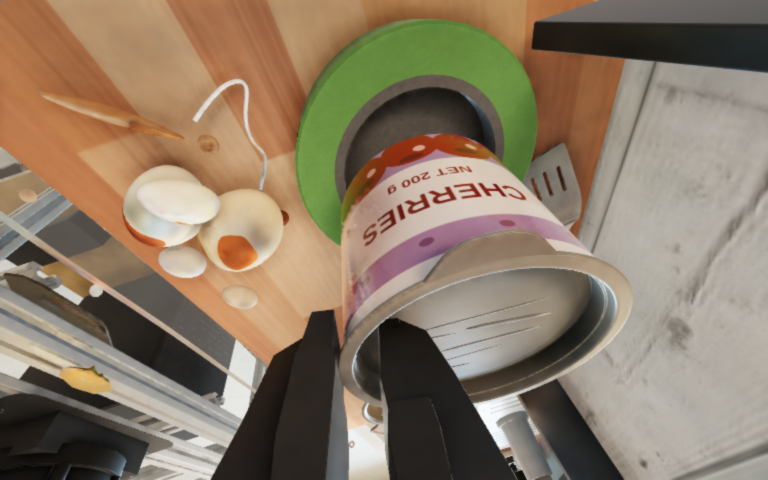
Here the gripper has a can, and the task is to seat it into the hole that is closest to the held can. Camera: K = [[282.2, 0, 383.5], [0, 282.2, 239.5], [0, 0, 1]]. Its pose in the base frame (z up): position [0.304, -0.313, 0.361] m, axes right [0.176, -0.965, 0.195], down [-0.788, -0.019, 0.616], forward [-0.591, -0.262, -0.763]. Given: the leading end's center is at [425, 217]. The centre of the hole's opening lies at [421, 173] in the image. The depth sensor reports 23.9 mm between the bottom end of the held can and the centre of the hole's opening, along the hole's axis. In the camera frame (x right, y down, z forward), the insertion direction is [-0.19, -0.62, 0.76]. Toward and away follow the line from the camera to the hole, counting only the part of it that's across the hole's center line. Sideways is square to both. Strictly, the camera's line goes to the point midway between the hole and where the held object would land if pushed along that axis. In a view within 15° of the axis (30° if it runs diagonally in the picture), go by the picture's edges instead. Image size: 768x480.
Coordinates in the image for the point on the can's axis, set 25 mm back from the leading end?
[444, 265]
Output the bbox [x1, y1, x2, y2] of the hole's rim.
[344, 87, 495, 234]
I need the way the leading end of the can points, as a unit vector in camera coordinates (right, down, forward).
[-0.12, -0.65, 0.75]
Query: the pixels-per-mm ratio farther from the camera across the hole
2.0
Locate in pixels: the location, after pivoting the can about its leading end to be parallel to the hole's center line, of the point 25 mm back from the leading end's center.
[450, 263]
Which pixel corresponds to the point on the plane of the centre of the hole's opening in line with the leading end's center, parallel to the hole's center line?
[408, 187]
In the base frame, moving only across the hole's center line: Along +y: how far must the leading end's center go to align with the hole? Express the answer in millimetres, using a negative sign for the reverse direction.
-4.3
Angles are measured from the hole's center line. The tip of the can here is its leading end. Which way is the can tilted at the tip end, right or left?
Right
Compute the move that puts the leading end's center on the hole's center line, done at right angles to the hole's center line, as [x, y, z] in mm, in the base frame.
[7.0, -4.3, 0.0]
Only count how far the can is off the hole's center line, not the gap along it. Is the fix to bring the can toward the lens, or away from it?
Toward the lens, 2.3 mm.
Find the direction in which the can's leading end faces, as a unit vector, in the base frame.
[0.04, -0.07, -1.00]
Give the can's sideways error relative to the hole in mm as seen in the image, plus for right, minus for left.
-7.9 mm
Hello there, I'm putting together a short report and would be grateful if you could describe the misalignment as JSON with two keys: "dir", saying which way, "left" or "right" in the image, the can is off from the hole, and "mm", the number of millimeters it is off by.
{"dir": "left", "mm": 7.9}
